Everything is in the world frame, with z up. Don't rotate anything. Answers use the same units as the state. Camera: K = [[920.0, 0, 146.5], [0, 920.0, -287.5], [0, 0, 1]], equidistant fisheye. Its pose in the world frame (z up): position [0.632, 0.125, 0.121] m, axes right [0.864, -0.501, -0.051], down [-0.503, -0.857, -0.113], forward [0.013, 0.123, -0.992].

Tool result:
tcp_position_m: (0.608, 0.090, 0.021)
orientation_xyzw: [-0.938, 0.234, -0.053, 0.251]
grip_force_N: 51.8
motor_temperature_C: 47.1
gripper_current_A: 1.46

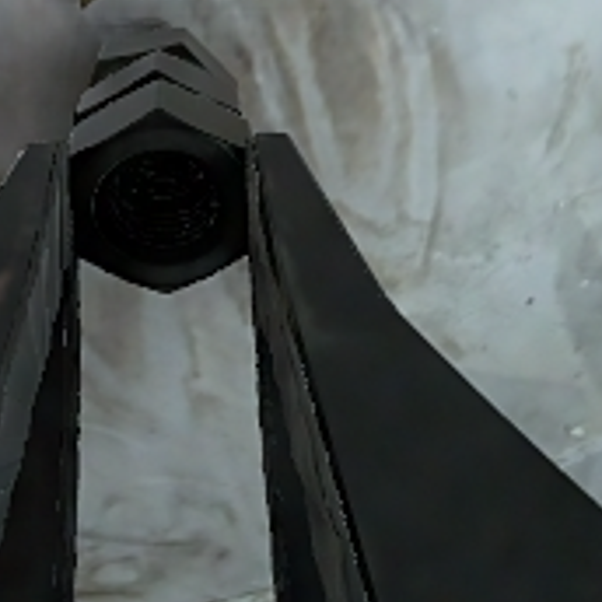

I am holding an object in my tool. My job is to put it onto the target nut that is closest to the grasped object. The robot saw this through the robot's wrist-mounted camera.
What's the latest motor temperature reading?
47.1 C

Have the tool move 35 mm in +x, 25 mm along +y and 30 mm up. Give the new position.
(0.643, 0.115, 0.051)
